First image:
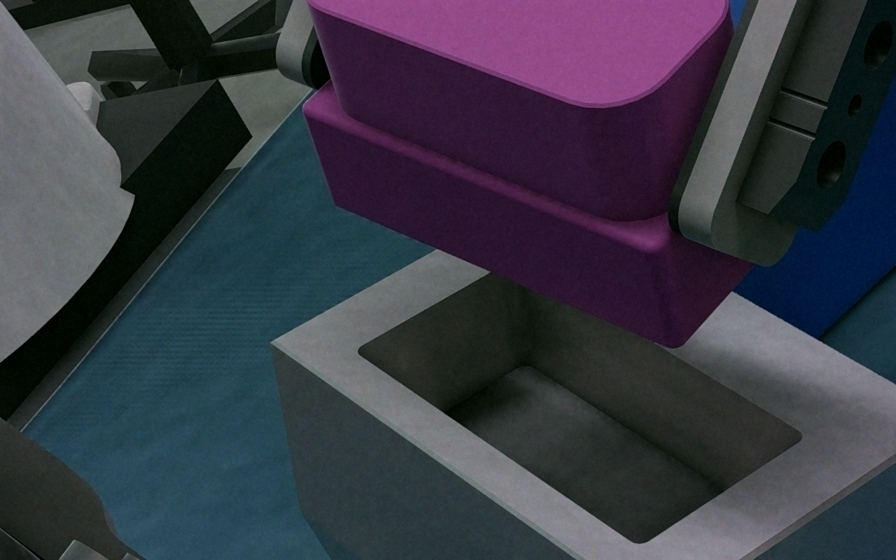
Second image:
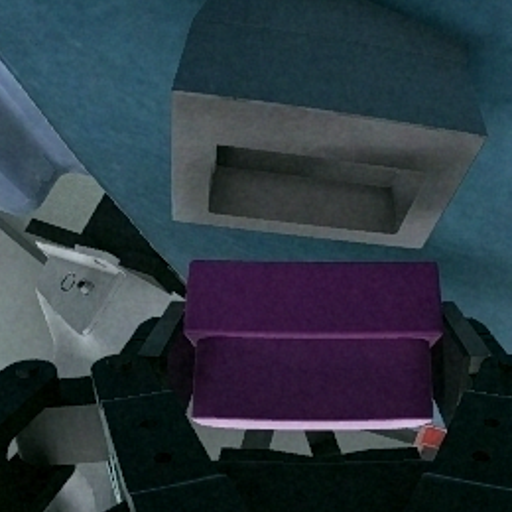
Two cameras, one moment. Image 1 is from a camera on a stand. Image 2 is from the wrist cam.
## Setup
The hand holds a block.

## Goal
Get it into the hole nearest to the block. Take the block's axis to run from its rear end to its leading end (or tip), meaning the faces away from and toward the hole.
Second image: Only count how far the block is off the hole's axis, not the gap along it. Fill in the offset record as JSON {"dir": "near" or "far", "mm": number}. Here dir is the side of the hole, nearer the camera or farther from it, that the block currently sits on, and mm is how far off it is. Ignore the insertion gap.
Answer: {"dir": "near", "mm": 1.6}
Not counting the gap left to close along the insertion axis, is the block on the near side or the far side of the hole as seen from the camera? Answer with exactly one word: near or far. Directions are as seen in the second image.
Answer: near
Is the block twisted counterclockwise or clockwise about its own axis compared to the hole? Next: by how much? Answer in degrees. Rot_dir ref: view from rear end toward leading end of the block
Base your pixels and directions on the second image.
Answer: counterclockwise, 10°
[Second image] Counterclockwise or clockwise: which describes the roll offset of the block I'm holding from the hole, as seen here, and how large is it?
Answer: Counterclockwise, 10°.
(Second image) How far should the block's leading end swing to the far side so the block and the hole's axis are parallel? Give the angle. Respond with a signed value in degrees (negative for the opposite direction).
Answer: 11
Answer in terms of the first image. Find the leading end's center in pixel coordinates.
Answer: x=562, y=204
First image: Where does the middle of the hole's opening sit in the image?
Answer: x=572, y=391
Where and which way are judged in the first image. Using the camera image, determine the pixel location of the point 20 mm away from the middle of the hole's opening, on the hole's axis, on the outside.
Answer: x=561, y=282
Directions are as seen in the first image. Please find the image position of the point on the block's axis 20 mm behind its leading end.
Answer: x=535, y=98
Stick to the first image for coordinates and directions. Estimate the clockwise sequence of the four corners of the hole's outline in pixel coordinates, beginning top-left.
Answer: x=352, y=350, x=514, y=258, x=808, y=436, x=639, y=547
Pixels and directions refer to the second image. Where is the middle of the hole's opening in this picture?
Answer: x=313, y=193
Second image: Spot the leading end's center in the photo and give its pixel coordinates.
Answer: x=312, y=282
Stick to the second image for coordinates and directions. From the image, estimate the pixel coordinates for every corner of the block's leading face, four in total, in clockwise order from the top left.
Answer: x=188, y=259, x=439, y=260, x=415, y=299, x=207, y=297
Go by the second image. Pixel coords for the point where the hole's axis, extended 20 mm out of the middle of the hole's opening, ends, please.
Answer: x=312, y=247
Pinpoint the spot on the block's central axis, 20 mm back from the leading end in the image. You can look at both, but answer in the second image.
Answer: x=312, y=354
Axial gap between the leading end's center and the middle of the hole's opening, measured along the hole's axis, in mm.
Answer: 32.4 mm
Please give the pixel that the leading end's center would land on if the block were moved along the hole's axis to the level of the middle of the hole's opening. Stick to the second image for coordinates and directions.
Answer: x=313, y=190
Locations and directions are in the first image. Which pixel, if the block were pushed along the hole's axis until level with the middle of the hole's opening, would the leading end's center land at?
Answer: x=579, y=386
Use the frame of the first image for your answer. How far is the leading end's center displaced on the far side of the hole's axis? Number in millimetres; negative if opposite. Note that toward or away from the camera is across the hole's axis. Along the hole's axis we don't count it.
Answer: 1.2
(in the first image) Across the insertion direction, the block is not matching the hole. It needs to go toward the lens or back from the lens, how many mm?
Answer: Toward the lens, 1.2 mm.
